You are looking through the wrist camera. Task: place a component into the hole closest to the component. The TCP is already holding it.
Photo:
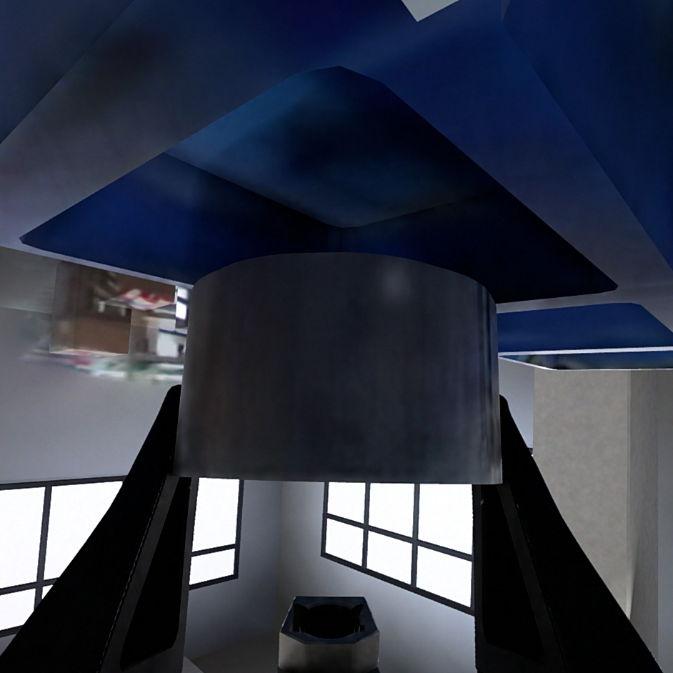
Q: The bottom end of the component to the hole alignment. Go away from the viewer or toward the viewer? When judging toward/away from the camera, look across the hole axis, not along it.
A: Toward
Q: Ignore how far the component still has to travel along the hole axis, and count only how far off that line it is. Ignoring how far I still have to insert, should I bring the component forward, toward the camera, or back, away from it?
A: I should bring it forward.
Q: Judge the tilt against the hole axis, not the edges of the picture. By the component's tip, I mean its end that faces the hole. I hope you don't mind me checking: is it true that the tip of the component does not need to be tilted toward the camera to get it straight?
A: No
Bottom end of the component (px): (345, 315)
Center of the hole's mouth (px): (341, 268)
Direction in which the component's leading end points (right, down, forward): [0.02, -0.98, 0.21]
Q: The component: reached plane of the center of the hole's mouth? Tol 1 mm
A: No
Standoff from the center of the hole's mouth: 10.0 mm
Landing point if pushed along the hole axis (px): (347, 277)
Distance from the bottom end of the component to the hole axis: 8.2 mm
